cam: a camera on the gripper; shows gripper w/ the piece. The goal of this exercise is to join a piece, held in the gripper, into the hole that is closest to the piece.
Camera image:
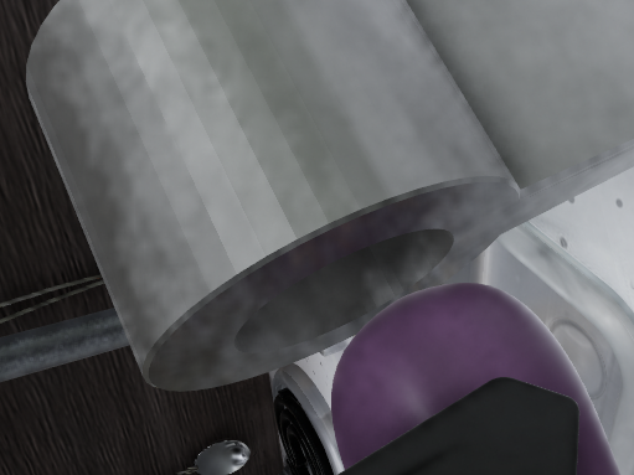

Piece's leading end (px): (403, 296)
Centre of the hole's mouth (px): (349, 293)
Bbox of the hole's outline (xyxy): [234, 229, 453, 352]
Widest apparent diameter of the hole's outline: 245 px
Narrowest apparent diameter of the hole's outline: 61 px
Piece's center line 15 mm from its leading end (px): (443, 380)
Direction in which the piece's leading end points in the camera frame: [-0.45, -0.85, 0.29]
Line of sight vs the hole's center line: 75.4 degrees
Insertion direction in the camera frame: [-0.48, -0.83, 0.27]
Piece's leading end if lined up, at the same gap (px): (363, 321)
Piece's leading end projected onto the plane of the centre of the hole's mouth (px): (388, 268)
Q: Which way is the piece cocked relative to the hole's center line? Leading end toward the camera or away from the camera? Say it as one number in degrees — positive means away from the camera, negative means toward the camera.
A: 1.1
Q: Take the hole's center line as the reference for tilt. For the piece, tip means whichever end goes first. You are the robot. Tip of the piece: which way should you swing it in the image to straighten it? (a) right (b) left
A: b
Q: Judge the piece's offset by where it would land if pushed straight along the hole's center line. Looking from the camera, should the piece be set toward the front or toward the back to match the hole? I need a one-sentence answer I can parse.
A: It should be set toward the back.
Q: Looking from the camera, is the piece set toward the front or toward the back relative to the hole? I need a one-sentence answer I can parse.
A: It is set toward the front.
